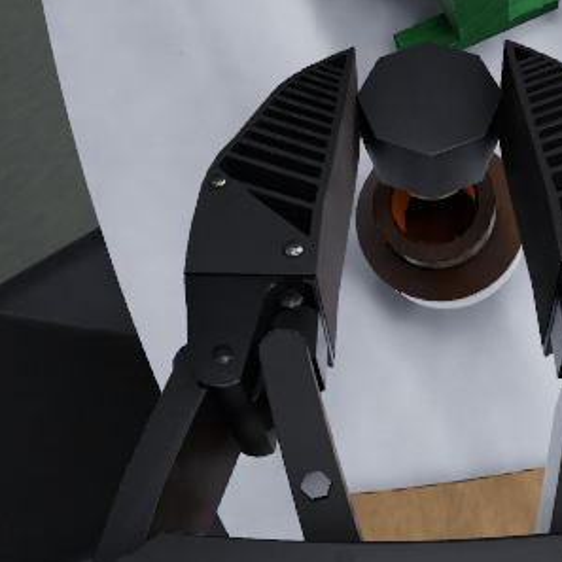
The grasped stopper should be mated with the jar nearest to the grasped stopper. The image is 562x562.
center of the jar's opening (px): (433, 201)
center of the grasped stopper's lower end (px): (431, 167)
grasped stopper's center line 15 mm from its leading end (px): (430, 132)
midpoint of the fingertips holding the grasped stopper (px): (429, 88)
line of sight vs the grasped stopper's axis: 33°
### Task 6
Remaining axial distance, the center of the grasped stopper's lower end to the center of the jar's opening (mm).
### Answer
Can't tell exactly when looking along the axis: about 13 to 34 mm. A side view would help.
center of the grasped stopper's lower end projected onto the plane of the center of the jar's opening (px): (439, 186)
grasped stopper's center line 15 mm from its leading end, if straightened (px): (424, 149)
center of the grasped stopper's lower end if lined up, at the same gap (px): (424, 182)
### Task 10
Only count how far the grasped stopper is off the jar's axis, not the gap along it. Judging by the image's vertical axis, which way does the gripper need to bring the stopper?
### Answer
Down
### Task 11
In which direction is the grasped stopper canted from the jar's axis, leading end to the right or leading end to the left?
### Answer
left
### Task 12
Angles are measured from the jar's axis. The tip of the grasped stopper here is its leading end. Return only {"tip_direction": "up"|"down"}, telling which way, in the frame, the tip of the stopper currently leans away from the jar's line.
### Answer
{"tip_direction": "down"}
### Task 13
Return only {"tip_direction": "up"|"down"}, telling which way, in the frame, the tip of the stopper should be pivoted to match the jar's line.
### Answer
{"tip_direction": "up"}
